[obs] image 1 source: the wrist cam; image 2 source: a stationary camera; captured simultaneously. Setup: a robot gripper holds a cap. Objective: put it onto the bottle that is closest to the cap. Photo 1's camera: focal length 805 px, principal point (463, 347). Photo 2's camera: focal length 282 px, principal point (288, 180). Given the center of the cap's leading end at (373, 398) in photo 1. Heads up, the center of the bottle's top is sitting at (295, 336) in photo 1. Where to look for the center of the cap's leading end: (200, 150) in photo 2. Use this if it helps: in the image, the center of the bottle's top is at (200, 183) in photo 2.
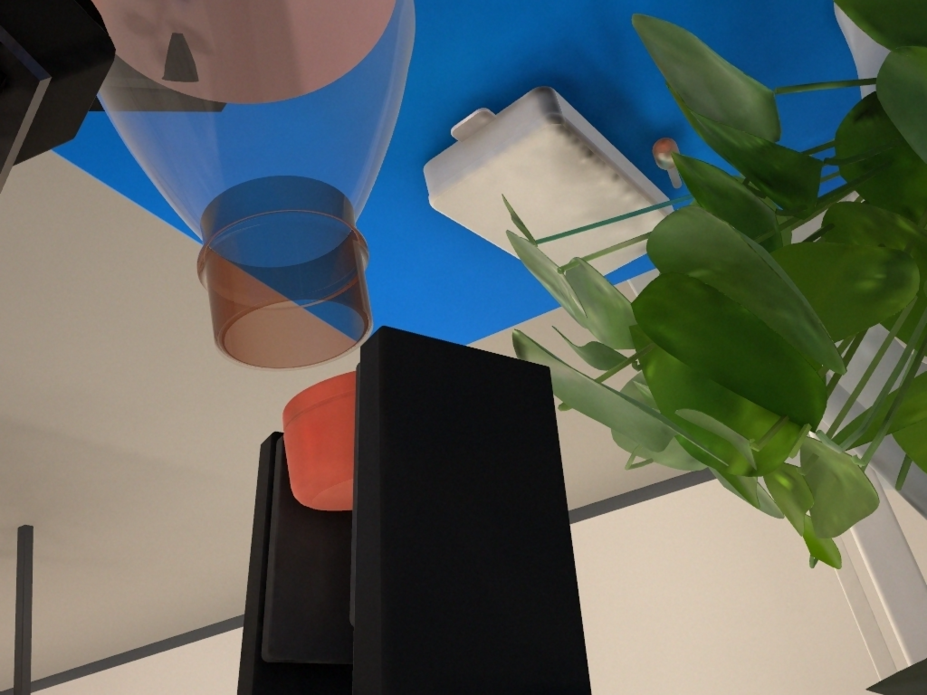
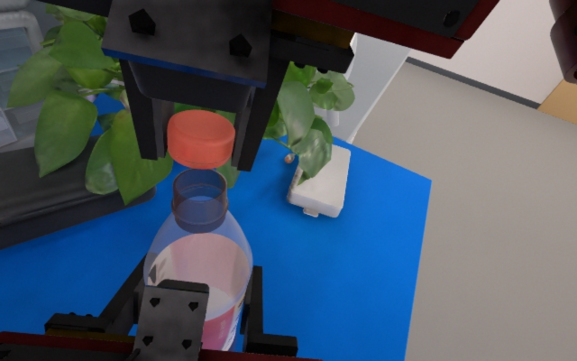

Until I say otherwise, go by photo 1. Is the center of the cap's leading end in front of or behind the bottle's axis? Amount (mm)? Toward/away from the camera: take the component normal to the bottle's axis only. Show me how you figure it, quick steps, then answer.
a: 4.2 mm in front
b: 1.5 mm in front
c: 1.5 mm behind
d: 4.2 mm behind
Photo 1: leading end at (373, 398), bottle at (295, 336)
Photo 2: leading end at (200, 150), bottle at (200, 183)
Let g be the gap along the axis, d the offset away from photo 1's camera, and s the offset to the right in photo 1
s ≈ 10.8 mm
In photo 1 it looks 11.7 mm out along the axis: 0.88 g + 0.47 d - 0.02 s = 11.7
In photo 2 it looks 0.0 mm across the axis (right is positive): 0.93 d - 0.36 s = 0.0
Solving: g = 11.3 mm, d = 4.2 mm
Final answer: d

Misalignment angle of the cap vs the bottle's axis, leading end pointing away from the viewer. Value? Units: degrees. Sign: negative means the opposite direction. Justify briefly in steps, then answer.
If it were straight, the cap would be seen about 67° from end-on
It's seen about 71° from end-on
Its tail end leans 71 - 67 = 4° away from the viewer, so its leading end points toward the viewer
Final answer: -4

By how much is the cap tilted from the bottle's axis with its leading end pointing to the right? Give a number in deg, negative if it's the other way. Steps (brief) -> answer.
Leading end at (373, 398)
10 mm back along its center line: (385, 457)
If it were straight, that would be at (384, 456)
The difference has a component of 0.8 px to the right
At about 6.38 px/mm, that's 0.8 / 6.38 = 0.1 mm
Its tail end leans asin(0.1 / 10) = 1° that way, so its leading end points to the left
Final answer: -1
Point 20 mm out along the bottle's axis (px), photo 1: (312, 451)
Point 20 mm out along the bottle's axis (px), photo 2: (200, 151)
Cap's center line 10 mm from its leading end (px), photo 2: (202, 133)
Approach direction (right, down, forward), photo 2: [-0.20, 0.73, 0.66]
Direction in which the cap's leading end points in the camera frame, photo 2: [-0.26, 0.75, 0.61]
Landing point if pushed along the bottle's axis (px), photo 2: (200, 168)
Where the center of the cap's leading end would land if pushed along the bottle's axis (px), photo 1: (362, 338)
